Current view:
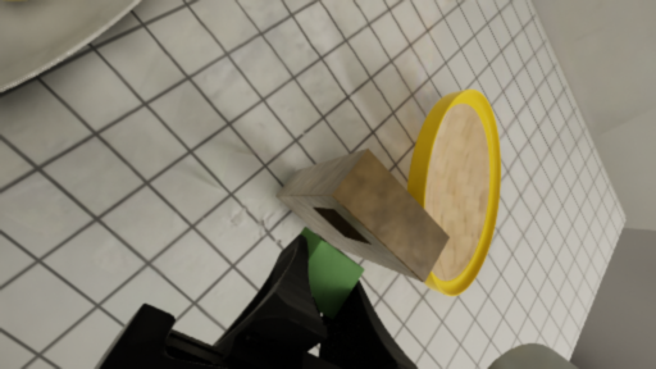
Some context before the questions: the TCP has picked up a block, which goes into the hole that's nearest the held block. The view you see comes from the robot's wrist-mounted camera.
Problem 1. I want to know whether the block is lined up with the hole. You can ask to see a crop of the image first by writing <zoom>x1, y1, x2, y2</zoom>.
<zoom>280, 180, 420, 320</zoom>
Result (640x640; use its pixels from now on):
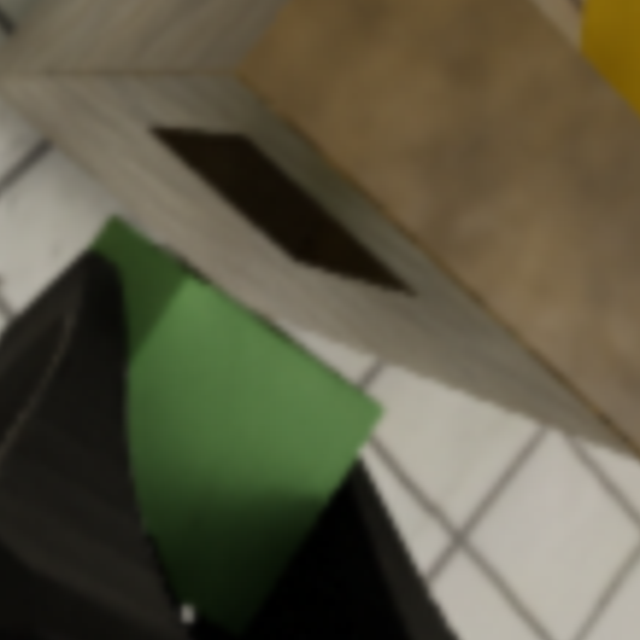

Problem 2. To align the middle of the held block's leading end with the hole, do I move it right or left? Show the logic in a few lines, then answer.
Leading end at (240, 303), hole at (272, 206)
Gap along the axis ≈ 14.0 mm
Pushed straight in, it lands at (299, 221)
Its miss has a component of 30.4 px right
Scale that way ≈ 7.2 px/mm
Offset = 30.4 / 7.2 = 4.2 mm
Answer: left

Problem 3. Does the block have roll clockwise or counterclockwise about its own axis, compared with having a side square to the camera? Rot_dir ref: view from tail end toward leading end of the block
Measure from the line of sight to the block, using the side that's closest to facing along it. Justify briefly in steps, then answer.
Across its leading end, its midline runs from (145, 238) to (328, 364)
Square to the camera, that would run from (139, 232) to (343, 376)
So it's rolled about 27° clockwise
Answer: clockwise

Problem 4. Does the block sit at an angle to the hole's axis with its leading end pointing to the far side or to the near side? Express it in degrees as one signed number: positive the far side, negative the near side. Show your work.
If it were straight, the block would be seen about 82° from end-on
It's seen about 91° from end-on
Its tail end leans 91 - 82 = 9° to the far side, so its leading end points to the near side
Answer: -9
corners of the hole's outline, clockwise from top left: (141, 125), (244, 134), (423, 300), (294, 262)
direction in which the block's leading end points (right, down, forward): [0.57, -0.81, 0.16]
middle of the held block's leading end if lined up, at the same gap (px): (213, 286)
